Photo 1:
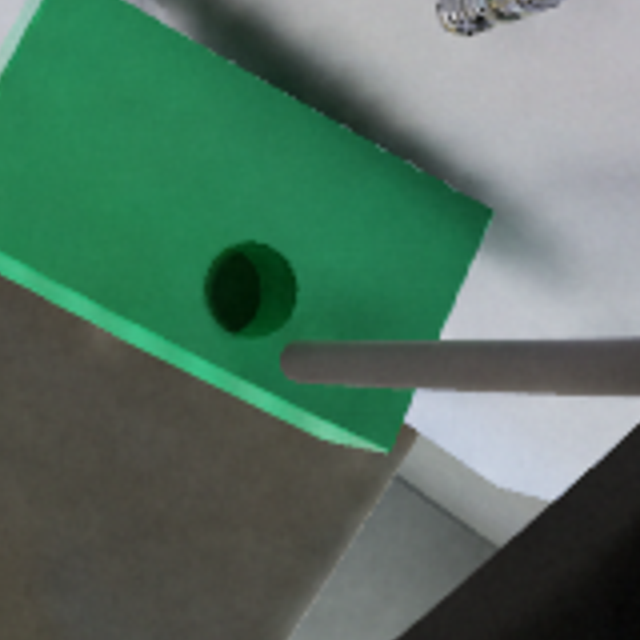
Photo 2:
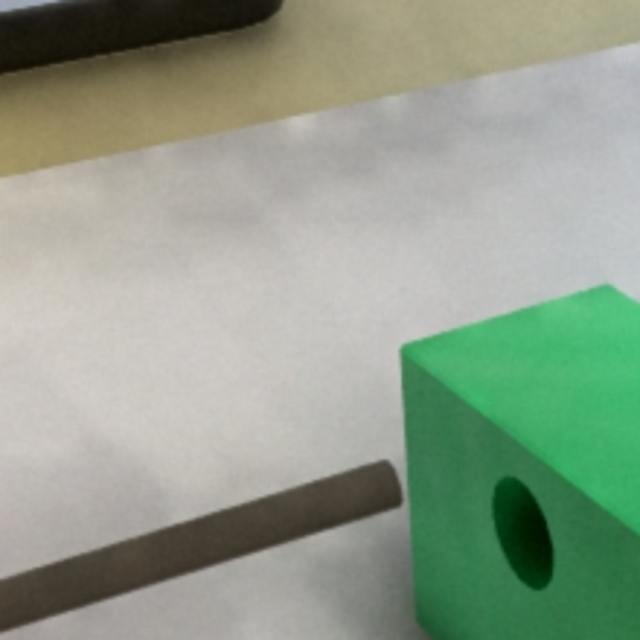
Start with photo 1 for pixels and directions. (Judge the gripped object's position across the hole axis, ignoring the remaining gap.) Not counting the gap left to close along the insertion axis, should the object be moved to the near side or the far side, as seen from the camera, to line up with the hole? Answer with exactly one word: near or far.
near

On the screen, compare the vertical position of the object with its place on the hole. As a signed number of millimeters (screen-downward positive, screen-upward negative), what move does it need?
-7.1 mm

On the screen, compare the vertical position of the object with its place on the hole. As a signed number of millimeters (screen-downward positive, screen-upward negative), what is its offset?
+7.1 mm

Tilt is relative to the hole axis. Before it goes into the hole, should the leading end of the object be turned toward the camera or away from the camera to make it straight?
away
